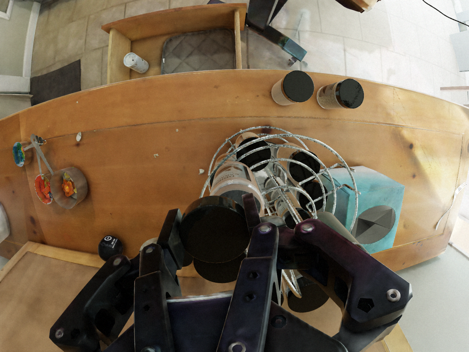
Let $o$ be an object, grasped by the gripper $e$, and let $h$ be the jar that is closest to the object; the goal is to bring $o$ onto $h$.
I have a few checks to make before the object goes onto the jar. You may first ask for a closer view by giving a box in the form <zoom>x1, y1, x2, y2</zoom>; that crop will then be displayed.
<zoom>150, 120, 320, 290</zoom>
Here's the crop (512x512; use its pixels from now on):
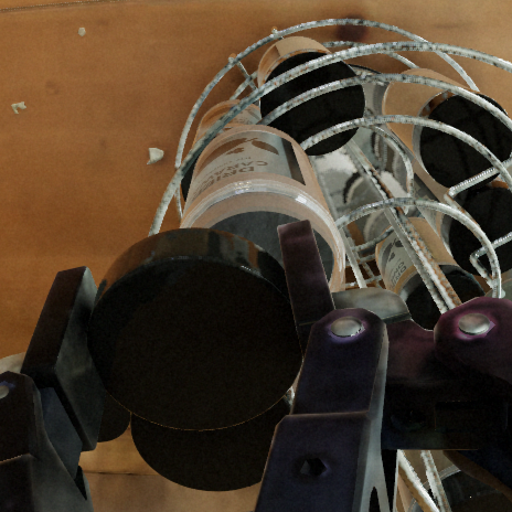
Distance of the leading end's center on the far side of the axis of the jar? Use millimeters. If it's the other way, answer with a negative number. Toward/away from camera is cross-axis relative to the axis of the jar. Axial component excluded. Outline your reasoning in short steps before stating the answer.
Leading end at (196, 318), jar at (260, 287)
Gap along the axis ≈ 12.6 mm
Pushed straight on, it lands at (200, 292)
Its miss has a component of 8.0 px farther from the camera
Scale that way ≈ 3.85 px/mm
Offset = 8.0 / 3.85 = 2.1 mm
Answer: 2.1
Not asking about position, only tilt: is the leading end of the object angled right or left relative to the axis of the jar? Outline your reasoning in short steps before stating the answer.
Leading end at (196, 318)
10 mm back along its center line: (195, 346)
If it were straight, that would be at (193, 342)
The difference has a component of 2.4 px right
At about 4.96 px/mm, that's 2.4 / 4.96 = 0.5 mm
Its rear end leans asin(0.5 / 10) = 3° that way, so its leading end points left
Answer: Left
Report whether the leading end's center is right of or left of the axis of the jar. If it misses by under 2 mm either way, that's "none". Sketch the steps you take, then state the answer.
Leading end at (196, 318), jar at (260, 287)
Gap along the axis ≈ 12.6 mm
Pushed straight on, it lands at (200, 292)
Its miss has a component of 59.8 px left
Scale that way ≈ 4.31 px/mm
Offset = 59.8 / 4.31 = 13.9 mm
Answer: Left
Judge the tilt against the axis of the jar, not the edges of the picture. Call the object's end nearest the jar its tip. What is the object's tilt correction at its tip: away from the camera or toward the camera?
The tip needs 5° away from the camera.
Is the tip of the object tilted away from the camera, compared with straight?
No
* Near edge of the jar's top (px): (265, 205)
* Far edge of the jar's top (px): (255, 361)
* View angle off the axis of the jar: 26°
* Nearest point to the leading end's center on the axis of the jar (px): (261, 313)
